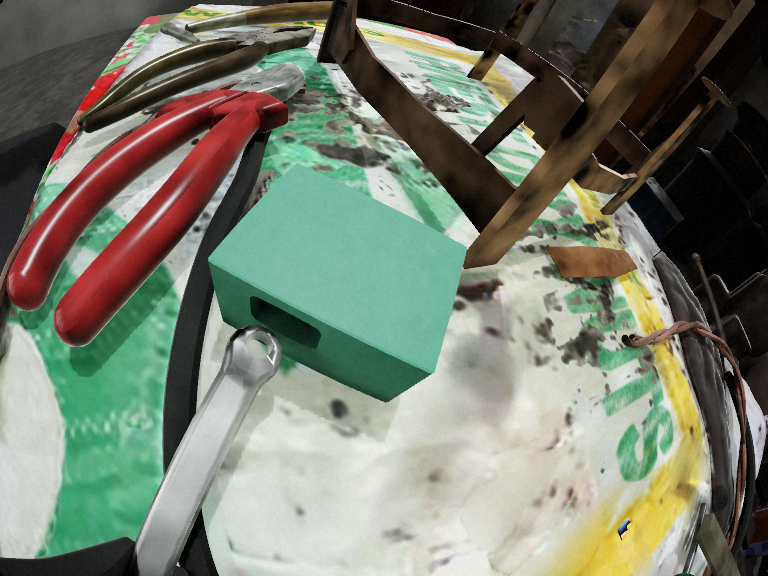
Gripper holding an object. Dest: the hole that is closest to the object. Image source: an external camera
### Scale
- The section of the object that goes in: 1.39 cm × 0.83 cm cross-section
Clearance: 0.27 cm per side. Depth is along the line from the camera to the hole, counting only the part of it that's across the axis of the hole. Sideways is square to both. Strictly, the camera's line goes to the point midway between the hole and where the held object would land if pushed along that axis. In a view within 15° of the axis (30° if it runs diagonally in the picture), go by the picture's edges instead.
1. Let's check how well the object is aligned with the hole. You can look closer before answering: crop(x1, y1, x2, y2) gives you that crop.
crop(110, 210, 380, 480)
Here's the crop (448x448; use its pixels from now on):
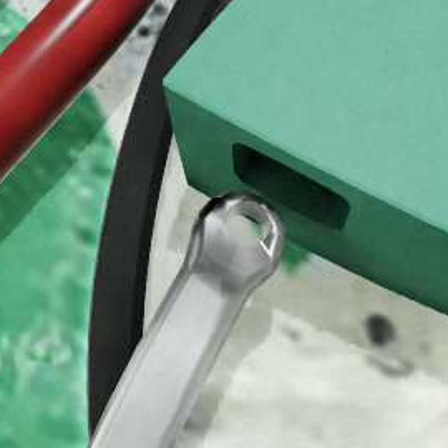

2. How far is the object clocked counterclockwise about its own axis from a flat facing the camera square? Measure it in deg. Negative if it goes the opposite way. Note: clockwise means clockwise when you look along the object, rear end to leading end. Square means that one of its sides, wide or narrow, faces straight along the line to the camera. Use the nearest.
2

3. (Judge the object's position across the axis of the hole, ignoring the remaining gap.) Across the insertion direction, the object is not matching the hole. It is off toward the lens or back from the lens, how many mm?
Back from the lens, 4.3 mm.

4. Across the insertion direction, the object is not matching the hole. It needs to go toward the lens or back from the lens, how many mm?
Toward the lens, 4.3 mm.

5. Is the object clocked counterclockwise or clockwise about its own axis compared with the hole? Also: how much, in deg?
10° clockwise

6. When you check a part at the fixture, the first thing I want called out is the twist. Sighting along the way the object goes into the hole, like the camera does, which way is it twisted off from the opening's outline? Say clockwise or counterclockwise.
clockwise
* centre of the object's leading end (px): (260, 202)
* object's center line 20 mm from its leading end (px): (196, 316)
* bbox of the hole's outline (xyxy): [231, 136, 353, 234]
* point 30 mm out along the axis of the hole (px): (188, 369)
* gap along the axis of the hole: 2.6 mm
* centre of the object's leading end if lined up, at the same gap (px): (280, 203)
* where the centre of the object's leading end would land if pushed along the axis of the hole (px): (268, 189)
